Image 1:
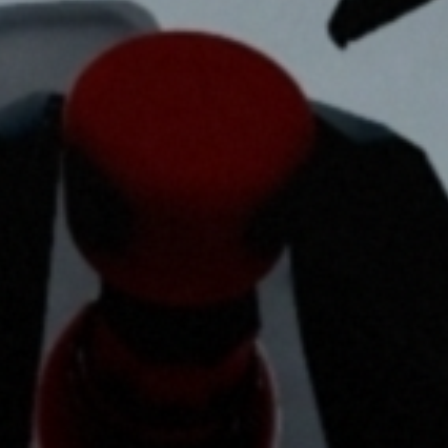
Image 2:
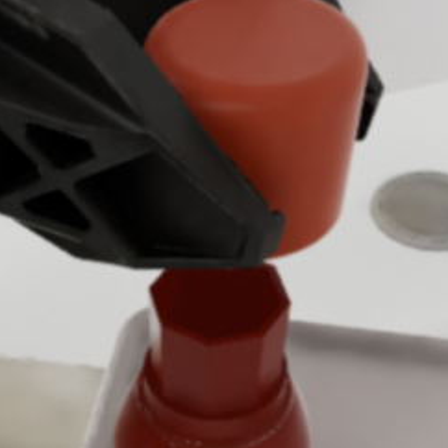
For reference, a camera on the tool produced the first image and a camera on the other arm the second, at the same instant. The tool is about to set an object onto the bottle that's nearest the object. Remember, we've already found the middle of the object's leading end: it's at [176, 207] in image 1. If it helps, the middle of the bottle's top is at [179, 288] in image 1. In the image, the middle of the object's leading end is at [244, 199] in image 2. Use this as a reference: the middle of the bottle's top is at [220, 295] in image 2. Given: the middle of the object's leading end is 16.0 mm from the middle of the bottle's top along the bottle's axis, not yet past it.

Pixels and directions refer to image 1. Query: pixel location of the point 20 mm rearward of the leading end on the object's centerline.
[191, 102]

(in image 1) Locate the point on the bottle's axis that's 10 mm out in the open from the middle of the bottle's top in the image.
[187, 248]

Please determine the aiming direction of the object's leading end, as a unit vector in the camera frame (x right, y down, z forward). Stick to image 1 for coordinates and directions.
[-0.04, 0.75, 0.66]

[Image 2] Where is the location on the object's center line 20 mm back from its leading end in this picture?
[255, 39]

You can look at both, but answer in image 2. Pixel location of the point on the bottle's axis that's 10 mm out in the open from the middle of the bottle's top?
[222, 239]

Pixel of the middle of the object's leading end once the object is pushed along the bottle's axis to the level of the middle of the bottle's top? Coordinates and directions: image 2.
[237, 293]

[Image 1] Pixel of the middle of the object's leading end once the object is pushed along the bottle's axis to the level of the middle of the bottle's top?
[165, 274]

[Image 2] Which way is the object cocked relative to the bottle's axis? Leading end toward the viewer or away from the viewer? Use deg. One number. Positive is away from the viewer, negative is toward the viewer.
-1

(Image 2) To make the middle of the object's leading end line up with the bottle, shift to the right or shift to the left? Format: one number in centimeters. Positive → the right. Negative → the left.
-0.30

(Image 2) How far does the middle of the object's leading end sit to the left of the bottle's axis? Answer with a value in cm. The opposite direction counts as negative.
-0.30

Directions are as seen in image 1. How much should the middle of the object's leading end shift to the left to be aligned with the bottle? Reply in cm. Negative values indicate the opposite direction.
-0.25

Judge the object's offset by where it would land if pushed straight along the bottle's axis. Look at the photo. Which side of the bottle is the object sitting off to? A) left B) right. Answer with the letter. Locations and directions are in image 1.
A
